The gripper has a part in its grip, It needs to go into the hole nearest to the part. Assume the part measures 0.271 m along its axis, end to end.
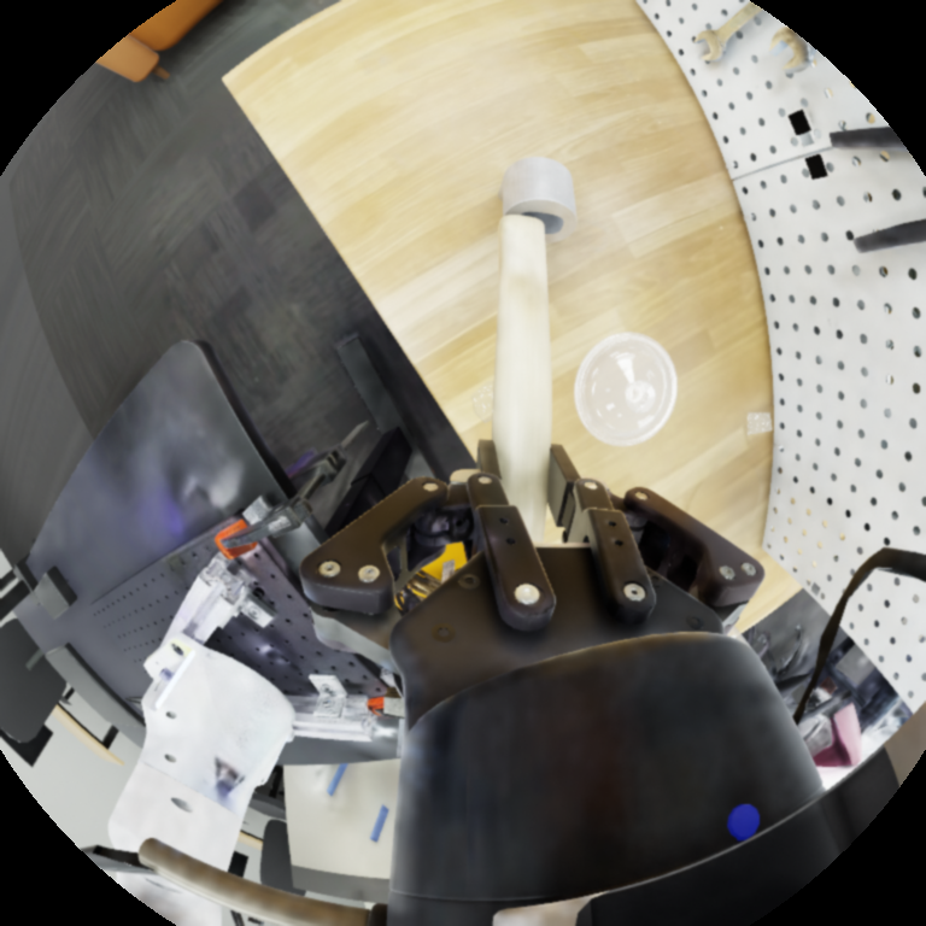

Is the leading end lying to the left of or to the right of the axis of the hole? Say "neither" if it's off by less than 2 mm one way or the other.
left
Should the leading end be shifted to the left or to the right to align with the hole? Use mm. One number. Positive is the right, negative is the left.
11
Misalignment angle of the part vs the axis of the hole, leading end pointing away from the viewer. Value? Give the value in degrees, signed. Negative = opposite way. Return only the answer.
5
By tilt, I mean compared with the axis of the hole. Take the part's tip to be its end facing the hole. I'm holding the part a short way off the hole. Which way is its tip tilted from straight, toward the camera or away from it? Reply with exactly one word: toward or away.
away
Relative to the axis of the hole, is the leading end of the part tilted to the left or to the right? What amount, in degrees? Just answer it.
left, 1°
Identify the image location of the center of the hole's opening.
(540, 223)
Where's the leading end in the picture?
(521, 225)
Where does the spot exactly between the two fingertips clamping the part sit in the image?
(518, 460)
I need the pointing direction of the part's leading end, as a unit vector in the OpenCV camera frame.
[0.06, -0.99, 0.15]
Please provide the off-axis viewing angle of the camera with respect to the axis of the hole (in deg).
50°
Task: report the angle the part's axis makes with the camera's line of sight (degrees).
45°
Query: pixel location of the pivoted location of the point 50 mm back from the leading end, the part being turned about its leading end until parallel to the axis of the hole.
(521, 293)
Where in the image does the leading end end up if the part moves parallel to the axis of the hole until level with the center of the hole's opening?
(521, 222)
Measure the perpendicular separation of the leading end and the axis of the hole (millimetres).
11 mm
